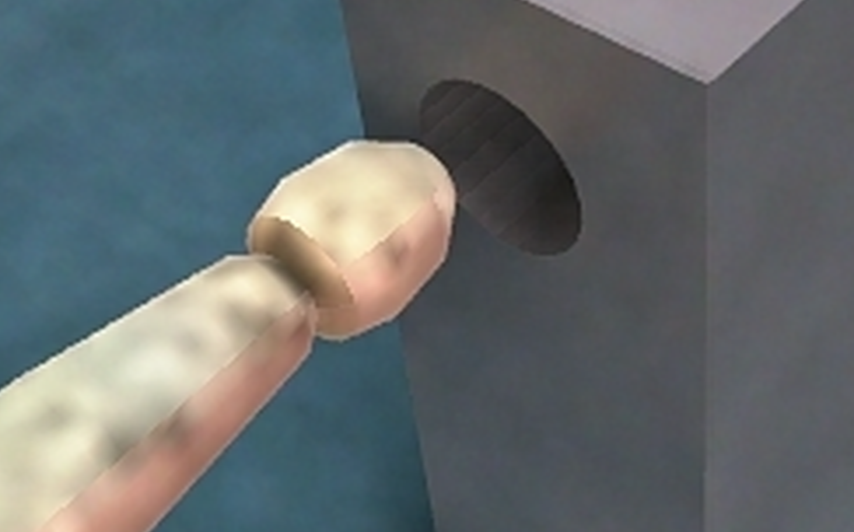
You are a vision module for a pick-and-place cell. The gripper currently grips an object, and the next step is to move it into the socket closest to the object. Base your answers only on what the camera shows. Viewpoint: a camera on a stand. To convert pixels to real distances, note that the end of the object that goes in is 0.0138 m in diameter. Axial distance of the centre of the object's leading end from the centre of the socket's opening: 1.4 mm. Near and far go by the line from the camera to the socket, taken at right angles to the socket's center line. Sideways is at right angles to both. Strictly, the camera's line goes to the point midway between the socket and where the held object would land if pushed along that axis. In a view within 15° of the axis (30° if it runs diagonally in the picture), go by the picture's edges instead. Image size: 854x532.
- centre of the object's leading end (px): x=436, y=168
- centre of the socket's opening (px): x=498, y=169
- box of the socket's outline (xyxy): [419, 78, 582, 255]
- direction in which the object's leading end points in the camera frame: [0.66, -0.54, 0.51]
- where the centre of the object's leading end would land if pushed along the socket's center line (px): x=447, y=159
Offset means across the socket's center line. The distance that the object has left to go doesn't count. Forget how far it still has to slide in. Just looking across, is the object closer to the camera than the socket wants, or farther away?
farther away
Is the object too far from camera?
Yes
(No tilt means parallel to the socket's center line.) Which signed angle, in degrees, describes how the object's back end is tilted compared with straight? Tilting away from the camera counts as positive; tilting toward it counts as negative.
-4°
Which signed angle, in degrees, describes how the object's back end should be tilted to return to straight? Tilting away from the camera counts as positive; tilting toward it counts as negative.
+4°
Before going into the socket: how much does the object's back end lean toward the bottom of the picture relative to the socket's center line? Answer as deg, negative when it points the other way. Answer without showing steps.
-1
